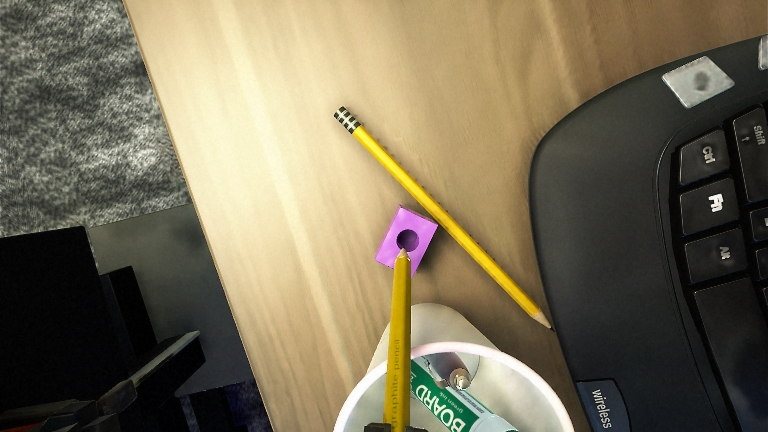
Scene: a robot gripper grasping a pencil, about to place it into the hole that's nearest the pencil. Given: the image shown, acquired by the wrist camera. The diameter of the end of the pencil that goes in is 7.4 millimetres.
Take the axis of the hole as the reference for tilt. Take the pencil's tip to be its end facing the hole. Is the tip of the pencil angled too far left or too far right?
Too far right
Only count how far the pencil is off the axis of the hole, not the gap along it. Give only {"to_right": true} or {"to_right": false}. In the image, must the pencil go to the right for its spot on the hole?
{"to_right": true}
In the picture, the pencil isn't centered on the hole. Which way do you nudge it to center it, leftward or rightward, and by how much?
Rightward, 2.8 mm
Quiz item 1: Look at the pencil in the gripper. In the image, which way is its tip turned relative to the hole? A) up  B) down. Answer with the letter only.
A
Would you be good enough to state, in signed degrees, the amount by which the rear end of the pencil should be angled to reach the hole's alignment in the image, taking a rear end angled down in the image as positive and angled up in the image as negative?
-18°
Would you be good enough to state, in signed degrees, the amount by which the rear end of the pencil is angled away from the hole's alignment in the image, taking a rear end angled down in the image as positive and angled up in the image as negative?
+18°
